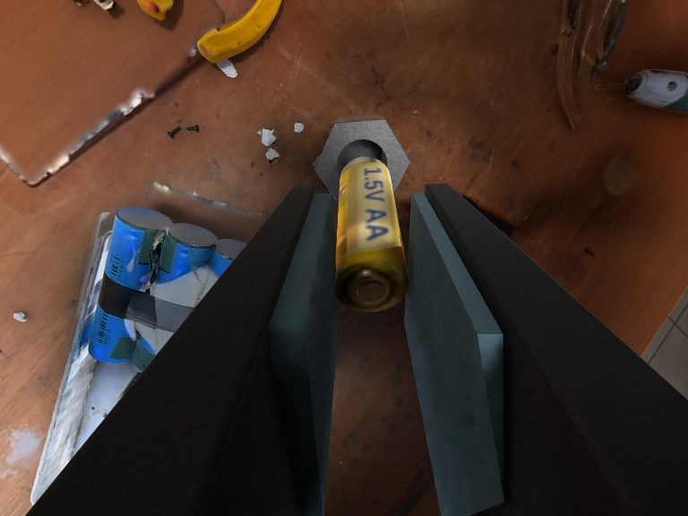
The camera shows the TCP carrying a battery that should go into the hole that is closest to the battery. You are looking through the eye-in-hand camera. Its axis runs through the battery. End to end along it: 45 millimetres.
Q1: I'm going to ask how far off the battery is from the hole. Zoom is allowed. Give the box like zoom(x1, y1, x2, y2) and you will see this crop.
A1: zoom(270, 150, 490, 370)
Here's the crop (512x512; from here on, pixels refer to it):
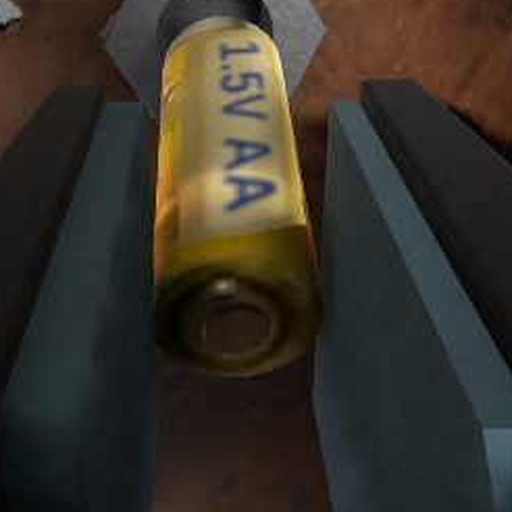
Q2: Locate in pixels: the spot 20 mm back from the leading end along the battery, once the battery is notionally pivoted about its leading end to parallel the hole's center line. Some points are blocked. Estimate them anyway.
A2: (227, 110)
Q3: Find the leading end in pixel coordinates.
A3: (221, 69)
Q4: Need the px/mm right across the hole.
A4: 6.3
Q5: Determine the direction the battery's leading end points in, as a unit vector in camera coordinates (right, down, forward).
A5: [0.02, -0.64, 0.77]
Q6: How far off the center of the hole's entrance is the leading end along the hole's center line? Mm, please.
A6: Hard to tell from nearly end-on: about 21 to 35 mm. A side view would settle it.
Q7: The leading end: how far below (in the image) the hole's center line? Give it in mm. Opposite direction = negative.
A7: -1.7
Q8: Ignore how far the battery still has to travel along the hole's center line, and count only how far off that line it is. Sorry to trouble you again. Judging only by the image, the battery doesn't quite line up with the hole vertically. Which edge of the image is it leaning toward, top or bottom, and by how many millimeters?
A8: Top, 1.7 mm
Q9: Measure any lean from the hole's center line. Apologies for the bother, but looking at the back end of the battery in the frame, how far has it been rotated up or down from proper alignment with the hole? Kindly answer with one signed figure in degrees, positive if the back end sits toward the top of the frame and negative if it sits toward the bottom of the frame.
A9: -16°
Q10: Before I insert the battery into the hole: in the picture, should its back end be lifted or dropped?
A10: Lifted
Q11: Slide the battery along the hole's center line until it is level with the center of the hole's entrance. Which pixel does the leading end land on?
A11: (215, 27)
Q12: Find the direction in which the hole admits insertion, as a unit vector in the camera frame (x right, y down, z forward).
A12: [0.02, -0.40, 0.91]
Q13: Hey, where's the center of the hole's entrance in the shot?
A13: (214, 37)
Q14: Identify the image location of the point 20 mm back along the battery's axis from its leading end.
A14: (227, 159)
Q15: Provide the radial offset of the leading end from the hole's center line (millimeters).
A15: 1.7 mm
